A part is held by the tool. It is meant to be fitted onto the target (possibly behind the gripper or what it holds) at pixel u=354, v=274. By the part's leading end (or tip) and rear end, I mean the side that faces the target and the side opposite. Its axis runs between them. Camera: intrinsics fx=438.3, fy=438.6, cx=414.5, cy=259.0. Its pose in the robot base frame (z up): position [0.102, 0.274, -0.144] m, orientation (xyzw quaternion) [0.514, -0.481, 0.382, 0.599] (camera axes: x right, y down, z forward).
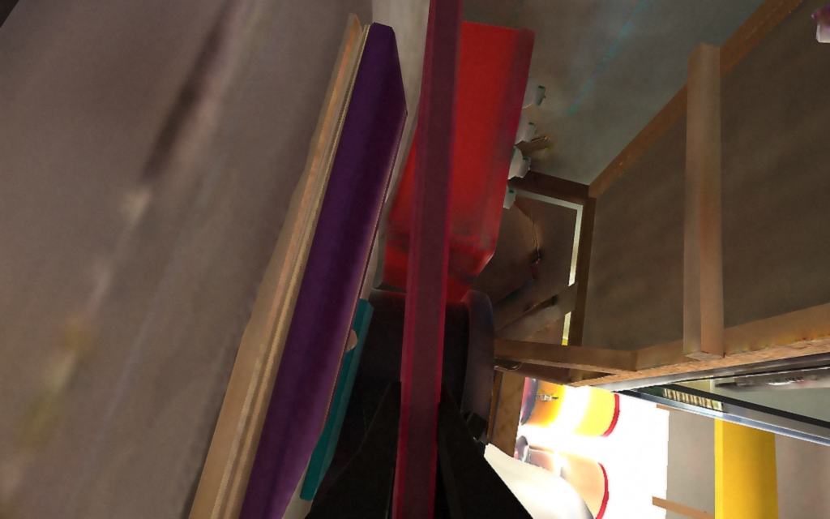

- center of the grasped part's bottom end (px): (407, 291)
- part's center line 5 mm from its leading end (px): (419, 291)
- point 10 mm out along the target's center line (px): (373, 279)
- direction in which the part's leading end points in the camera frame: [-1.00, -0.07, -0.02]
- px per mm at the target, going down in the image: 2.0
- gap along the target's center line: 0.0281 m
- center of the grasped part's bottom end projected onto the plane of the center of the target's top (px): (345, 275)
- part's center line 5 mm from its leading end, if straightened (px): (418, 294)

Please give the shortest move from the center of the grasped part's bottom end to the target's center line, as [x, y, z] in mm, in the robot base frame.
[-6.9, -31.3, 0.0]

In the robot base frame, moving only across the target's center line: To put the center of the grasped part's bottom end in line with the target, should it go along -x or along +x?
-x

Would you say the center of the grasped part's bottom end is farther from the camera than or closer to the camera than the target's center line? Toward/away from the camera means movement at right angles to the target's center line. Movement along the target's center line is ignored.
closer

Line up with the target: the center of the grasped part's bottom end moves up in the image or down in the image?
up

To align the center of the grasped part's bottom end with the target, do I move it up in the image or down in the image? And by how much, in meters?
0.0012 m up

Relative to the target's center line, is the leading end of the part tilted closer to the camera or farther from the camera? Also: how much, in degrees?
0.1° closer

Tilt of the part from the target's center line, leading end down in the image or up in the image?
down

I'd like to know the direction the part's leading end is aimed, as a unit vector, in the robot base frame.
[-0.18, 0.05, -0.98]
